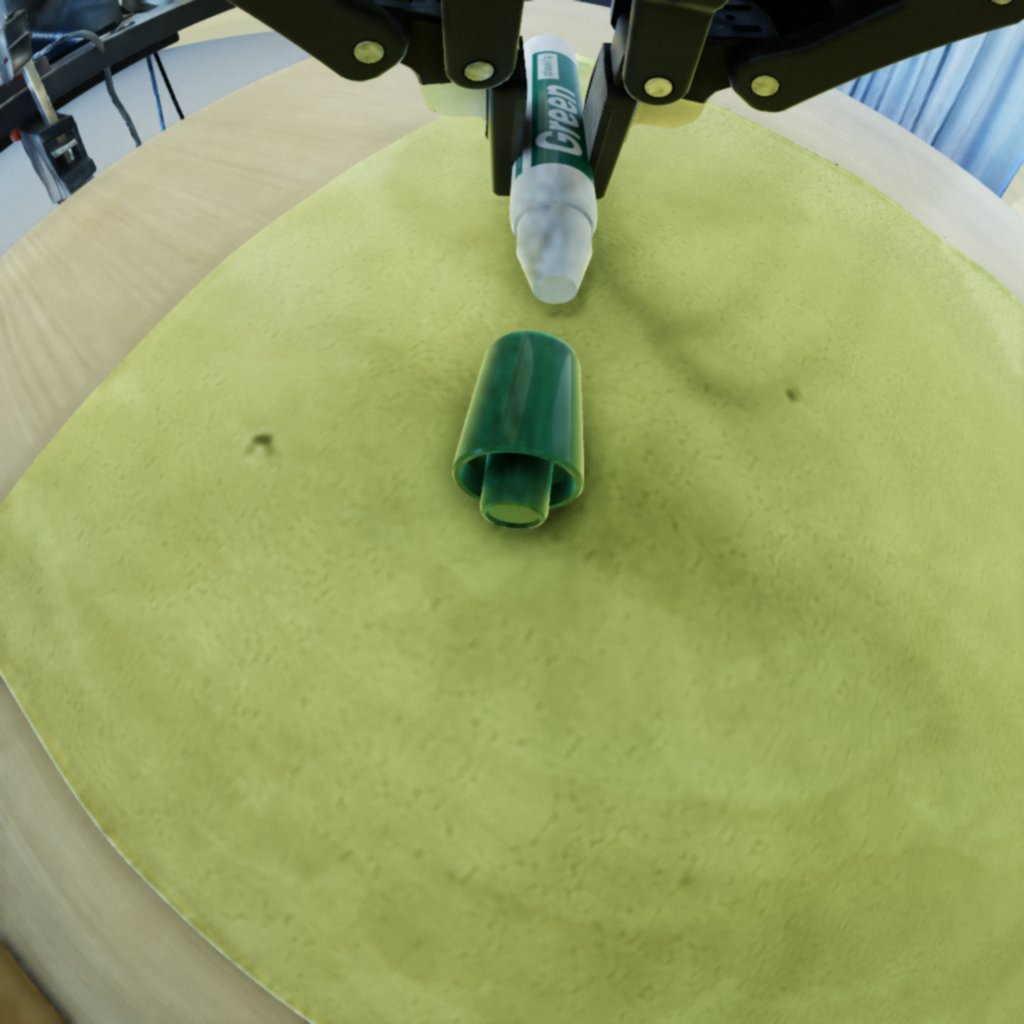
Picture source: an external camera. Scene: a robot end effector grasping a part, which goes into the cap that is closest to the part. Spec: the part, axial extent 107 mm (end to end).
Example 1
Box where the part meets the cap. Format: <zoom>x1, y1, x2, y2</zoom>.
<zoom>390, 120, 730, 460</zoom>
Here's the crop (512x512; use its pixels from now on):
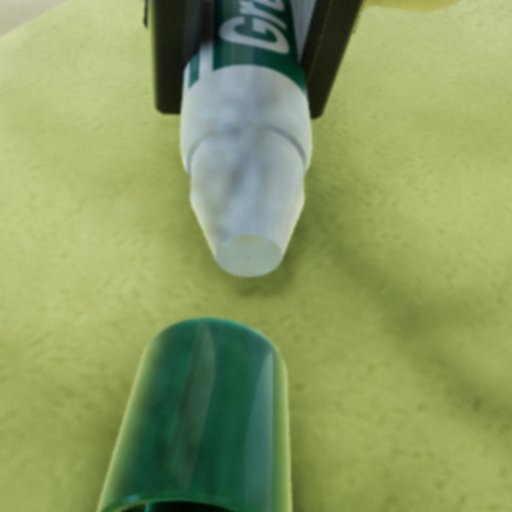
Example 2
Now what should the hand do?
Tilt the part's back end 5° right and 8° away from the camera, pivoting on its leading end. Shift the part 3 mm left and 4 mm away from the camera. Then push it straight in.
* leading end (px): [248, 256]
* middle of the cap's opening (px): [214, 366]
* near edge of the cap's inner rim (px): [218, 320]
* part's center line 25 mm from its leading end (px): [245, 126]
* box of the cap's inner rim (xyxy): [148, 320, 280, 406]
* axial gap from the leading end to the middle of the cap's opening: 15 mm
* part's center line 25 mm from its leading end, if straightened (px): [259, 147]
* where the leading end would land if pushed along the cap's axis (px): [239, 346]
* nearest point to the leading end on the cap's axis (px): [225, 276]
